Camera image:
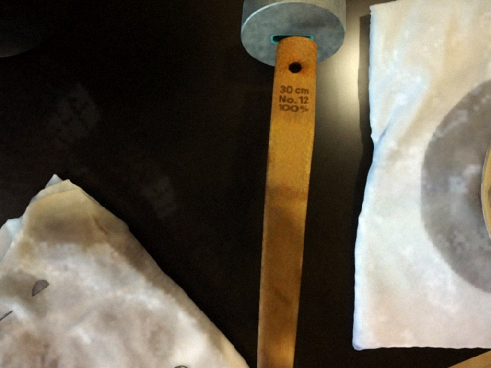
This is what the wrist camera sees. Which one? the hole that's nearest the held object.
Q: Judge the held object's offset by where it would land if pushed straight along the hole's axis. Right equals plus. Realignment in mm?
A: -3 mm
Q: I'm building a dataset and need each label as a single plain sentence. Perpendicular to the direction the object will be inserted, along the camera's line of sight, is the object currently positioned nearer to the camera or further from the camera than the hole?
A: It is positioned nearer to the camera.
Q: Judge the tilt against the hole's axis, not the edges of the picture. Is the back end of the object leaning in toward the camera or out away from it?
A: toward
